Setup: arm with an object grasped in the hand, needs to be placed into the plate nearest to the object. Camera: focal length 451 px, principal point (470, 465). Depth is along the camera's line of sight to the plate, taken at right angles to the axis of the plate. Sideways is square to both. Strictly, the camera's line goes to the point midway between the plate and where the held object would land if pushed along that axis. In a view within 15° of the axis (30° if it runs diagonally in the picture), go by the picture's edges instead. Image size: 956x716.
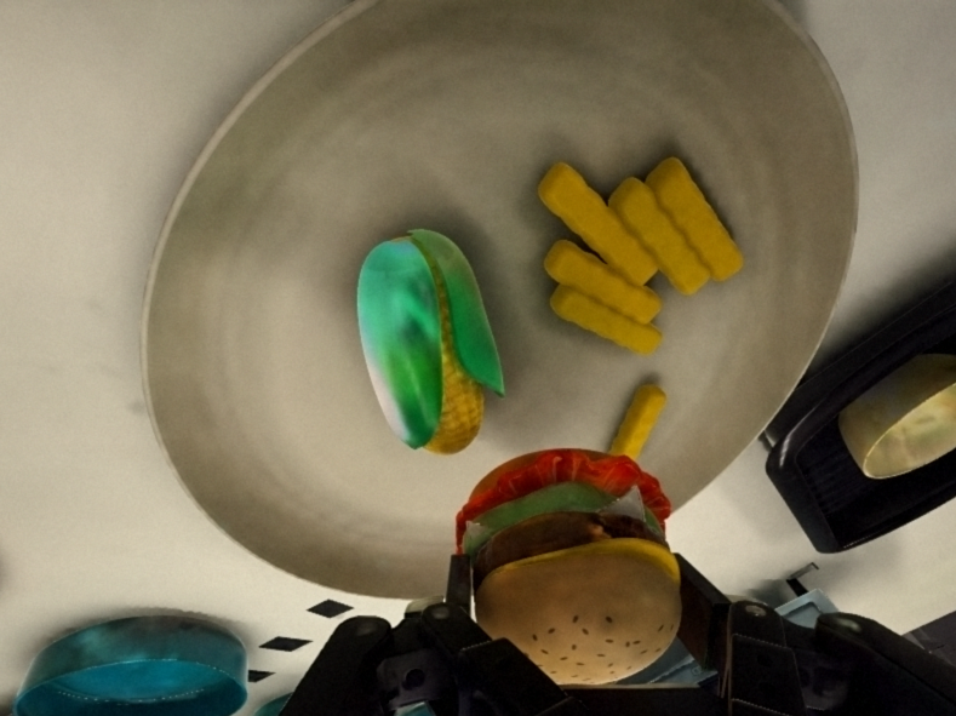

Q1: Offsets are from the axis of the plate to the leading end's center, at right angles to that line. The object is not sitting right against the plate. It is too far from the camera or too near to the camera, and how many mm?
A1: Too far from the camera, by 24 mm.
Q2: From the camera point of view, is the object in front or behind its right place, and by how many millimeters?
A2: Behind, 24 mm
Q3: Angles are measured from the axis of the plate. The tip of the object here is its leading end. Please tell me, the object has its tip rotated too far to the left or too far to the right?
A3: Too far to the right.
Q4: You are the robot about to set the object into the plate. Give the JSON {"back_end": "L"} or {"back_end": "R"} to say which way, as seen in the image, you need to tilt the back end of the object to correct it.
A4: {"back_end": "R"}
